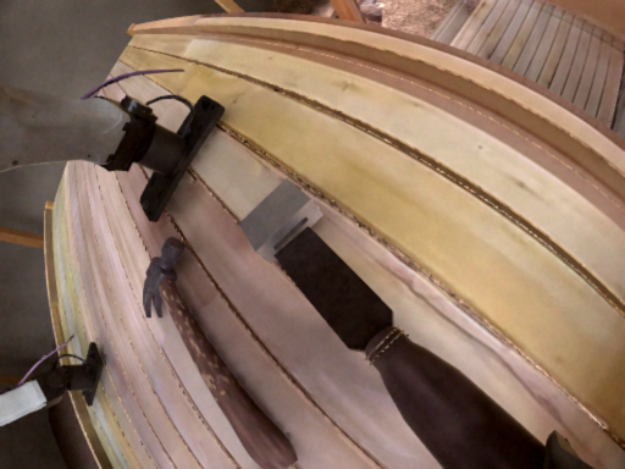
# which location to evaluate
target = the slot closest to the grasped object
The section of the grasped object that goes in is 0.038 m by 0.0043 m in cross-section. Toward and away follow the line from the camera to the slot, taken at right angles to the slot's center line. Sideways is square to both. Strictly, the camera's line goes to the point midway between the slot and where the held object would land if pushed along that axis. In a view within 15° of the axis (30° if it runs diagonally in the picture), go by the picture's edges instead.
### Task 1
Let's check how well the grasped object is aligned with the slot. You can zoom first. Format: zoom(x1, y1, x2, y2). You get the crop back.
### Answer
zoom(230, 170, 440, 380)
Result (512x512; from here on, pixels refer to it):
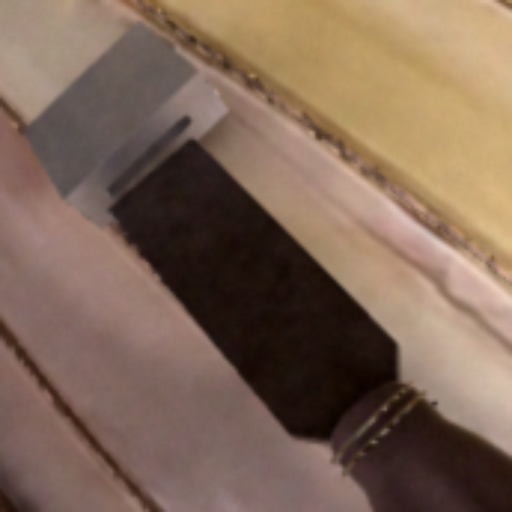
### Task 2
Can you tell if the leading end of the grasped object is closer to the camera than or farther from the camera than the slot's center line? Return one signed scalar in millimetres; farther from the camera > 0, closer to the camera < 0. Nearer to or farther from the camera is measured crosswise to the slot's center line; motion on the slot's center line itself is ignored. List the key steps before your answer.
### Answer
Leading end at (150, 173), slot at (148, 156)
Gap along the axis ≈ 4.1 mm
Pushed straight in, it lands at (144, 167)
Its miss has a component of 6.0 px farther from the camera
Scale that way ≈ 2.23 px/mm
Offset = 6.0 / 2.23 = 2.7 mm
So: 2.7
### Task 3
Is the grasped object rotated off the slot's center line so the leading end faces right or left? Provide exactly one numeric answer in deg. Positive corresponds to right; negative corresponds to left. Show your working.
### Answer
Leading end at (150, 173)
50 mm back along its center line: (226, 259)
If it were straight, that would be at (224, 262)
The difference has a component of 3.5 px right
At about 3.49 px/mm, that's 3.5 / 3.49 = 1.0 mm
Its rear end leans asin(1.0 / 50) = 1° that way, so its leading end points left
So: -1
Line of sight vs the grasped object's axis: 41 degrees
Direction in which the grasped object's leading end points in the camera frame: [-0.49, -0.47, 0.73]
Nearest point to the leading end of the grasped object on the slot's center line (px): (153, 162)
